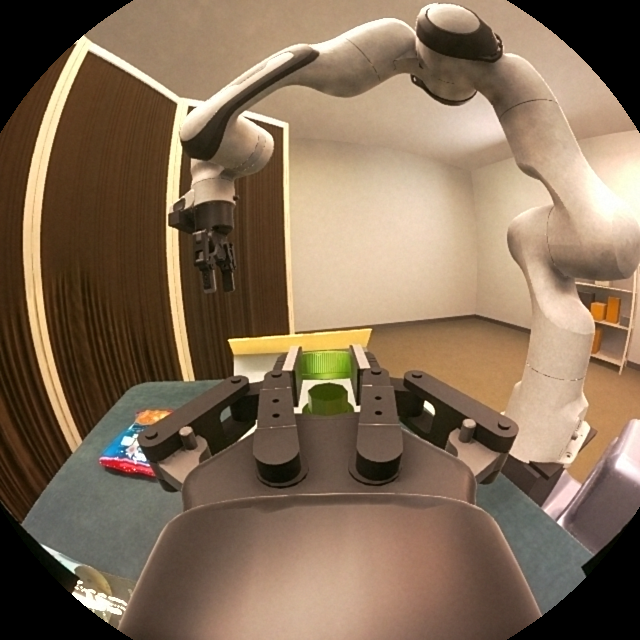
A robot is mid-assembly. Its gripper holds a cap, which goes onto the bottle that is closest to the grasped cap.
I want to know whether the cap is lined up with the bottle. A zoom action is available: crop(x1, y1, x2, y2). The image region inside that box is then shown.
crop(270, 330, 370, 430)
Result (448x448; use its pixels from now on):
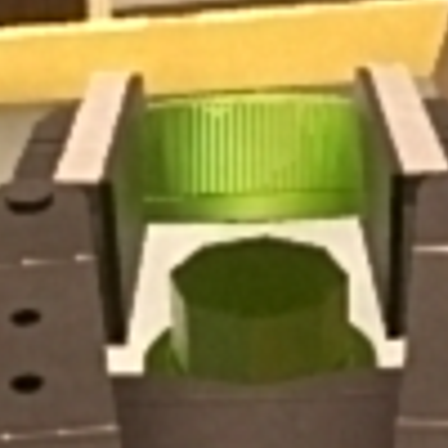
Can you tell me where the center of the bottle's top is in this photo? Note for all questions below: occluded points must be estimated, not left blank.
[258, 274]
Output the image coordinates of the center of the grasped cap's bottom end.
[253, 222]
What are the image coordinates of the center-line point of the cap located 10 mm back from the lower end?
[250, 148]
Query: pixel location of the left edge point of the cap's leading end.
[141, 225]
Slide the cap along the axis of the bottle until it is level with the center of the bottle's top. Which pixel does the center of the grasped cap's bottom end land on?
[254, 273]
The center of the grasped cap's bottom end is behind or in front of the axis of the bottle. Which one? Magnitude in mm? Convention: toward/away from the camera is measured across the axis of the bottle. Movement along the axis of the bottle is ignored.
0.1 mm behind
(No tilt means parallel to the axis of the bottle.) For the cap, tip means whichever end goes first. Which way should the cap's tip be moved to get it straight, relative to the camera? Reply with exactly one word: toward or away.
away
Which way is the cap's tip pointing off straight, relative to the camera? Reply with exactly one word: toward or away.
toward
